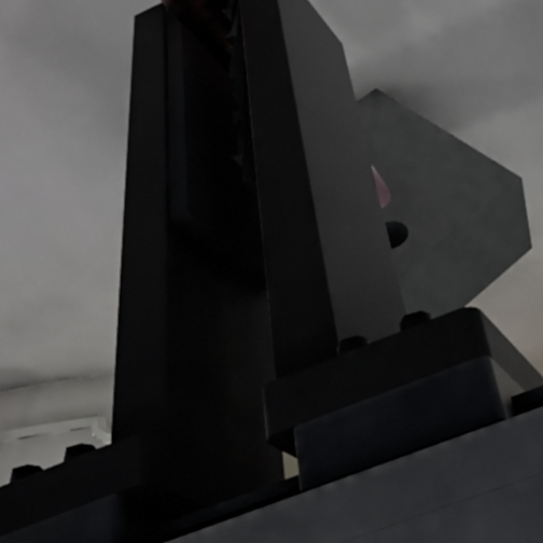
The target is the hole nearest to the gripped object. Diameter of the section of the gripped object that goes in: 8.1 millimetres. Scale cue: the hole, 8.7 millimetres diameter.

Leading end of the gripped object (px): [382, 201]
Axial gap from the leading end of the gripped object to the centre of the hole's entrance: 11.0 mm
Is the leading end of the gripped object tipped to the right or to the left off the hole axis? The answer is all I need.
Right
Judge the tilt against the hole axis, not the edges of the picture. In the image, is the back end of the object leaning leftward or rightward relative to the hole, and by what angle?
Leftward, 16°
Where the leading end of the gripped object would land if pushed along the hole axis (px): [392, 233]
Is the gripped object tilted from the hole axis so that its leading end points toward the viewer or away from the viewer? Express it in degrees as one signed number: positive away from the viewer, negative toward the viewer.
9
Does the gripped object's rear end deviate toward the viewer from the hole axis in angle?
Yes
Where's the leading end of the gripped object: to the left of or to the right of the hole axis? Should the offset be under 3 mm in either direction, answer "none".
none
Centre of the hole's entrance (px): [390, 234]
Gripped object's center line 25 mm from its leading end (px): [332, 145]
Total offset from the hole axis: 0.5 mm
